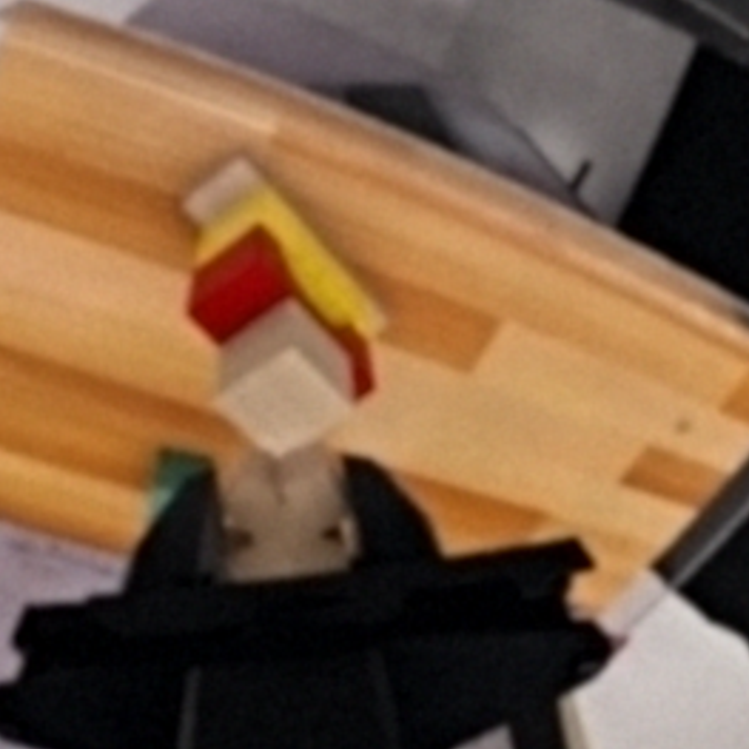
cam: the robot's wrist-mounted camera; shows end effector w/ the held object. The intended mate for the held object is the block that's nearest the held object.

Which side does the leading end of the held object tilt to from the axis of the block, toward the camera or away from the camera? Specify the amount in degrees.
Away, 26 deg

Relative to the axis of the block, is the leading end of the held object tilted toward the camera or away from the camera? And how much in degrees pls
Away, 26 deg

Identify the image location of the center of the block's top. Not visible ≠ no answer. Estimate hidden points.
(284, 410)

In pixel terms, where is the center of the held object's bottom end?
(285, 495)

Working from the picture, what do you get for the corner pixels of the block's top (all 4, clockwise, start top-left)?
(210, 405), (292, 348), (357, 414), (277, 464)

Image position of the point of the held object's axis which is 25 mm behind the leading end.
(285, 532)

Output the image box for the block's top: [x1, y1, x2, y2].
[210, 348, 357, 464]

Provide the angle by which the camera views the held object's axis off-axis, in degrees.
18 deg

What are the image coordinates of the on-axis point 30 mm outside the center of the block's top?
(285, 484)

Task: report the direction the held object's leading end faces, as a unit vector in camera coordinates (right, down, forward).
[-0.06, -0.18, 0.98]

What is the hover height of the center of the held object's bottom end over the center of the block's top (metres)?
0.0344 m

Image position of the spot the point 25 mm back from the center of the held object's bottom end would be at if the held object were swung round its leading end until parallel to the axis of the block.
(286, 574)

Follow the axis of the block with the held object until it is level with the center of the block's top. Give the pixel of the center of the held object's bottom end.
(284, 409)

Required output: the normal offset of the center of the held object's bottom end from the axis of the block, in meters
0.0004 m
